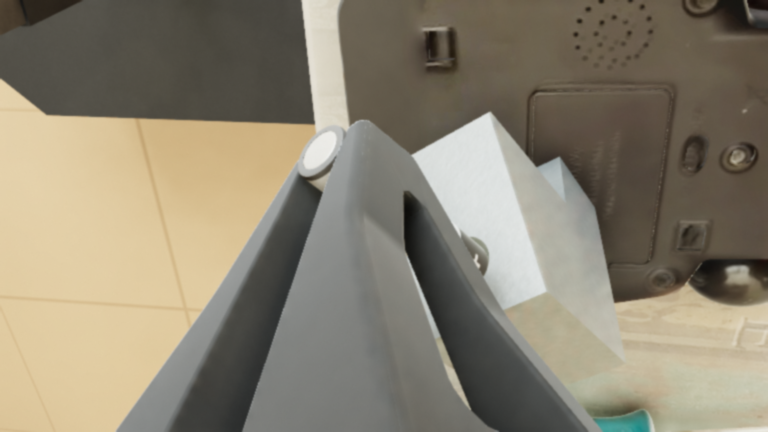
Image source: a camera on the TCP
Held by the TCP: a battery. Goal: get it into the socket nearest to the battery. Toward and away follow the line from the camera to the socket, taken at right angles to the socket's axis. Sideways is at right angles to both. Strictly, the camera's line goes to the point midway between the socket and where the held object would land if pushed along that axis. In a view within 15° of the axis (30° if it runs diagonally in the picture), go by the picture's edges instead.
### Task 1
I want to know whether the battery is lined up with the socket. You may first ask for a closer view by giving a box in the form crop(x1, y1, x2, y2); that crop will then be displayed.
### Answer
crop(410, 200, 580, 370)
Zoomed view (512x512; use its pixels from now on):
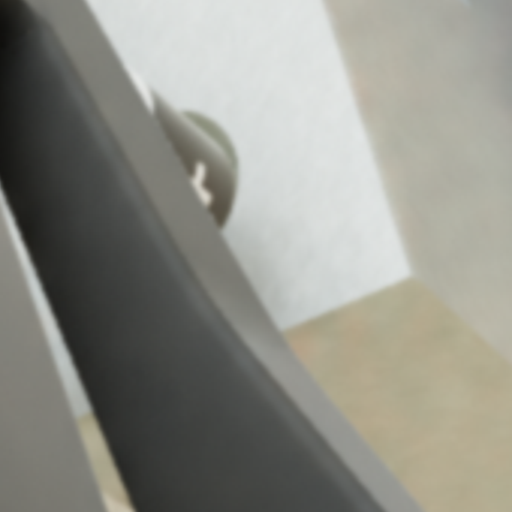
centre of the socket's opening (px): (159, 189)
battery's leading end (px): (183, 217)
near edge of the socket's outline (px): (216, 234)
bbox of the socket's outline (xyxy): [84, 110, 238, 271]
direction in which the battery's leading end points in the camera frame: [0.63, 0.50, 0.60]
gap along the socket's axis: 8 mm
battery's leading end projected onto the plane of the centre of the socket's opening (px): (235, 258)

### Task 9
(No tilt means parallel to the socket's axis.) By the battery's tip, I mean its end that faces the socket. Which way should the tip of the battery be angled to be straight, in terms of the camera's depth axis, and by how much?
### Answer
Away from the camera, 8°

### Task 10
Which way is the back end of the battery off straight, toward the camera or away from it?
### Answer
Away from the camera, by 8°.

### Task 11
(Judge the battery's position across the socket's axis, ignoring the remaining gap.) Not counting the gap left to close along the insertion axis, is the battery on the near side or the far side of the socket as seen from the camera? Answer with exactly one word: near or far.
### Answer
near

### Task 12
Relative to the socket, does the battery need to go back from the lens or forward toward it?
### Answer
Back from the lens, 9 mm.
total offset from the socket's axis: 9 mm
